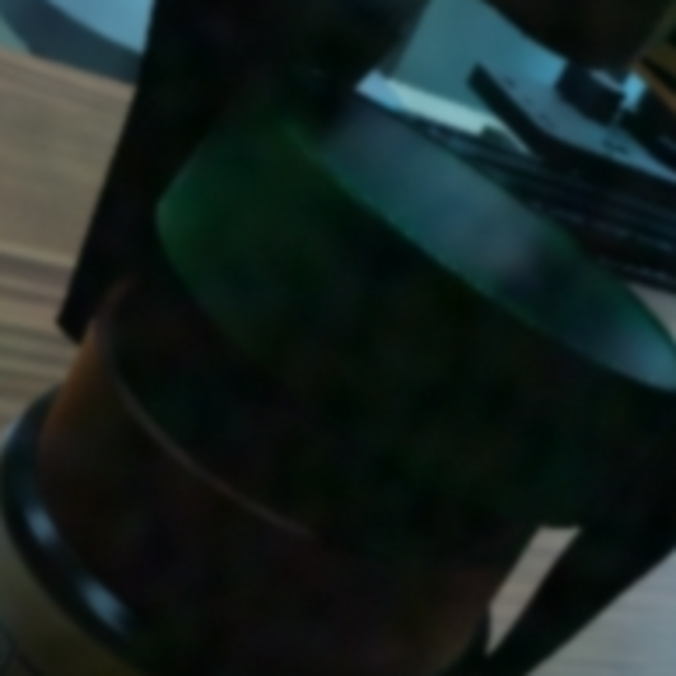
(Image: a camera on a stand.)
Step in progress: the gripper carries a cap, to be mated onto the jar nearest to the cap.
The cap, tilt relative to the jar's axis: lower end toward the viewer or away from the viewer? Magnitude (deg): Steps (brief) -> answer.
If it were straight, the cap would be seen about 66° from end-on
It's seen about 72° from end-on
Its upper end leans 72 - 66 = 6° away from the viewer, so its lower end points toward the viewer
Answer: 6° toward

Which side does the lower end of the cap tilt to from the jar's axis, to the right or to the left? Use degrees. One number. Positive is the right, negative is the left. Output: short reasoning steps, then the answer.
Lower end at (391, 347)
20 mm back along its center line: (483, 223)
If it were straight, that would be at (465, 216)
The difference has a component of 19.1 px to the right
At about 8.15 px/mm, that's 19.1 / 8.15 = 2.3 mm
Its upper end leans asin(2.3 / 20) = 7° that way, so its lower end points to the left
Answer: -7

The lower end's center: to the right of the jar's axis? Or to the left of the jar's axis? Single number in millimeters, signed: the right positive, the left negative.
3.2

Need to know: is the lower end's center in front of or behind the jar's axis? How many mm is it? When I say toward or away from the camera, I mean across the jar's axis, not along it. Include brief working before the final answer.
Lower end at (391, 347), jar at (332, 401)
Gap along the axis ≈ 5.7 mm
Pushed straight on, it lands at (371, 382)
Its miss has a component of 34.8 px away from the viewer
Scale that way ≈ 3.62 px/mm
Offset = 34.8 / 3.62 = 9.6 mm
Answer: 9.6 mm behind

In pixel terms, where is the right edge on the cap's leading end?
(603, 496)

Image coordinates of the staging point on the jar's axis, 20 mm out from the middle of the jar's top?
(406, 266)

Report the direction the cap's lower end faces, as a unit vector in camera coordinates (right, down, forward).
[-0.59, 0.78, 0.22]

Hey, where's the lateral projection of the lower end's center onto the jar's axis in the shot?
(353, 364)
